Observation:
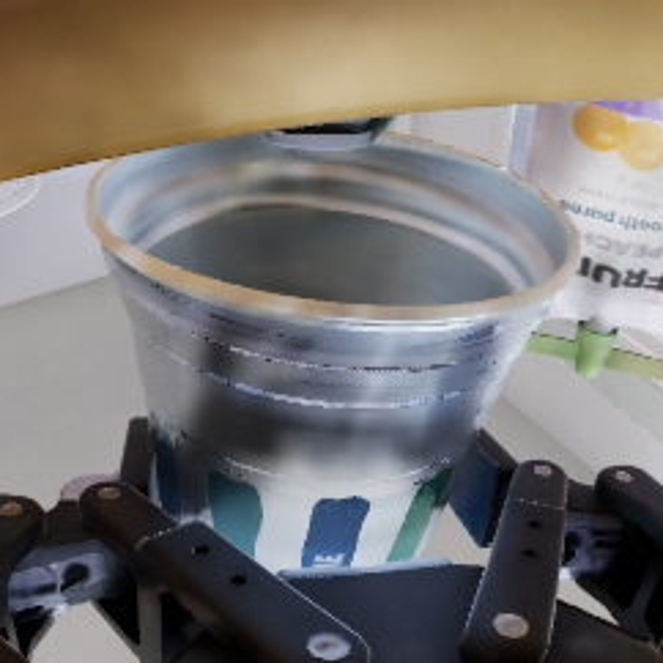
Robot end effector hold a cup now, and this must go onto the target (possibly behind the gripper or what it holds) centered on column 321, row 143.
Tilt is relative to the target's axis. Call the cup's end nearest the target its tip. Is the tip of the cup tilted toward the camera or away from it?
away
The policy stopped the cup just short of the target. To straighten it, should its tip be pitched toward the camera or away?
Its tip should be pitched toward the camera.
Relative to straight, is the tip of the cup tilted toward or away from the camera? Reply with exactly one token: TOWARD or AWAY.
AWAY
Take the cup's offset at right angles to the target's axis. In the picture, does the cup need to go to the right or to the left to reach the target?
It needs to go to the left.
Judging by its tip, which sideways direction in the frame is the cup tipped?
Right
